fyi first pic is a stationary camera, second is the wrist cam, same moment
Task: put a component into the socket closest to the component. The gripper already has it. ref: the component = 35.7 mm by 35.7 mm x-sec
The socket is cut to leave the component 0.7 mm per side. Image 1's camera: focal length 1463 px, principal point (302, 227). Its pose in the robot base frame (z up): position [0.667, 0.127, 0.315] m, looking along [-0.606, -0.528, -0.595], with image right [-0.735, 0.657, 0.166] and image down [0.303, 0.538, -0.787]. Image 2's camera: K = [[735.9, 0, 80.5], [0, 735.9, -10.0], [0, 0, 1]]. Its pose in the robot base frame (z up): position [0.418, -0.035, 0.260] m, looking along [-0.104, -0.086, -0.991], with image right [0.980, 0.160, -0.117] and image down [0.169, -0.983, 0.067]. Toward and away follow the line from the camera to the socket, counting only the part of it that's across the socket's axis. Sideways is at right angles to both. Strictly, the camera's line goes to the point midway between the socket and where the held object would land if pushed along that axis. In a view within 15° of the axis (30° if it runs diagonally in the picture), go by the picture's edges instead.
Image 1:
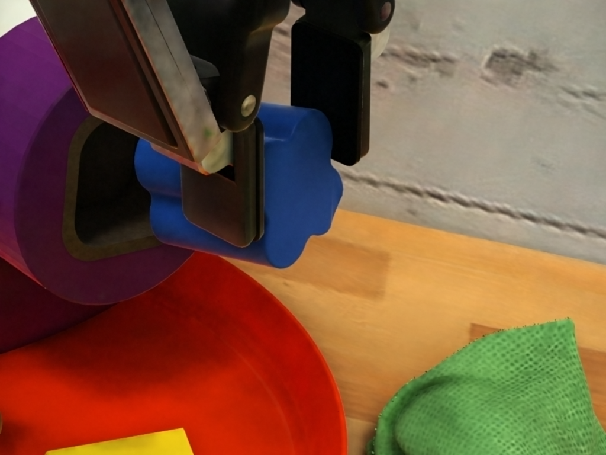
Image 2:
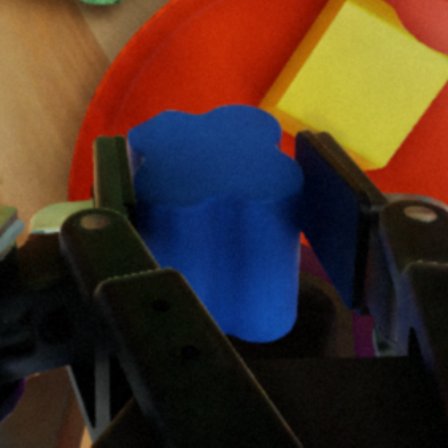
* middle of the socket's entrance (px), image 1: (133, 179)
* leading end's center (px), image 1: (183, 168)
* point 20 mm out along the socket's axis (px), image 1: (179, 205)
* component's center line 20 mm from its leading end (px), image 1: (240, 178)
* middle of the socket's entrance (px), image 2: (259, 311)
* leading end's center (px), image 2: (211, 284)
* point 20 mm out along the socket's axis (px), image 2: (276, 242)
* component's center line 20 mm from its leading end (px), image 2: (211, 220)
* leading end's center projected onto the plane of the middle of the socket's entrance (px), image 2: (207, 304)
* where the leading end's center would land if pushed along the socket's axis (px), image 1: (170, 161)

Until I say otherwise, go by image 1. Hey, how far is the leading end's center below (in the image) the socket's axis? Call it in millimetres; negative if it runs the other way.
-9.3

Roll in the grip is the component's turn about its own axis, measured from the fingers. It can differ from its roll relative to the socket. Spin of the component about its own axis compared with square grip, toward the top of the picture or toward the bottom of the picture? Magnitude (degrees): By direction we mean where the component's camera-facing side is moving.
1° down

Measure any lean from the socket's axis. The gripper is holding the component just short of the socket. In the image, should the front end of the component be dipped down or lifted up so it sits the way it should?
up

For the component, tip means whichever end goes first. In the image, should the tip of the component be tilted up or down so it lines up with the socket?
up

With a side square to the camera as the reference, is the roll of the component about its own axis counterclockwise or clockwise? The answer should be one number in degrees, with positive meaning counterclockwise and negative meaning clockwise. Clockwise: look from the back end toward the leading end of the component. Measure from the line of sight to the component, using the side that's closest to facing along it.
+36

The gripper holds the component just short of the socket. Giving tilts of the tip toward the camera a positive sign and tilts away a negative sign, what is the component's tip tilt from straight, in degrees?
+3°

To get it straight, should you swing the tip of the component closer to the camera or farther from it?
farther

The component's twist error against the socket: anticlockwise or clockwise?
The twist error is anticlockwise.

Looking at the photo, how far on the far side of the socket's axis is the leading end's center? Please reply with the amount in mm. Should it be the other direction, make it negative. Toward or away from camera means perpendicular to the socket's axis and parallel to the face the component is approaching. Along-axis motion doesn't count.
+9.1

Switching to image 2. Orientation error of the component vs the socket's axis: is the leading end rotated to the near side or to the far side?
far side

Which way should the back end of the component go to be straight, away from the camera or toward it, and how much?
Away from the camera, 11 degrees.
